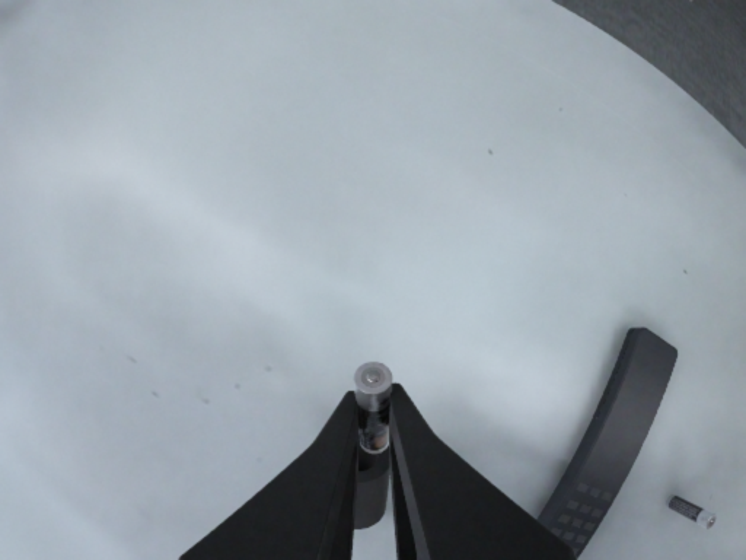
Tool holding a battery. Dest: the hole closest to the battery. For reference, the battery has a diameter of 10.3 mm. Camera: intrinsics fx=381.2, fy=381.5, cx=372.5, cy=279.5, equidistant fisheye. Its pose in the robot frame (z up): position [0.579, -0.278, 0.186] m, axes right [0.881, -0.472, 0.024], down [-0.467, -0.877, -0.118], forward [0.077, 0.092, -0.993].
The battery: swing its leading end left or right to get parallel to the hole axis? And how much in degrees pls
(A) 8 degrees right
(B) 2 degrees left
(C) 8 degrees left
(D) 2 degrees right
B
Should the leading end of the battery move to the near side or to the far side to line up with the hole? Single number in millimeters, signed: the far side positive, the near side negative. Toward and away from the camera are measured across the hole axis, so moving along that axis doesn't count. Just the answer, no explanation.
-0.3
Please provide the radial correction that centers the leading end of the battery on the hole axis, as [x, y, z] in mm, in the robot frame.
[-5.1, 2.8, 0.2]
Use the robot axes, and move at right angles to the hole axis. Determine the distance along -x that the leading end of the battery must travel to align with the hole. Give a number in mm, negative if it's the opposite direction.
5.1
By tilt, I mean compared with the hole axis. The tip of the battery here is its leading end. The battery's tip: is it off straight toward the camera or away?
Away, by 17°.
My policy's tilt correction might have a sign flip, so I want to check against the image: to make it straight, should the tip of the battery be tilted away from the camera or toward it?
The tip should be tilted toward the camera.
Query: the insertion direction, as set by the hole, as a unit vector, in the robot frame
[-0.42, -0.73, -0.54]
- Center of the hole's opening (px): [357, 455]
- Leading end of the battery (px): [374, 441]
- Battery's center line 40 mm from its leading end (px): [373, 383]
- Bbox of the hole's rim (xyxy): [337, 440, 377, 471]
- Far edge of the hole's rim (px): [358, 440]
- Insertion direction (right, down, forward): [-0.04, 0.90, 0.44]
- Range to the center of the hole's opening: 14.5 cm
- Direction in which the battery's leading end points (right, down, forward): [0.01, 0.73, 0.68]
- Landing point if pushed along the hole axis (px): [373, 455]
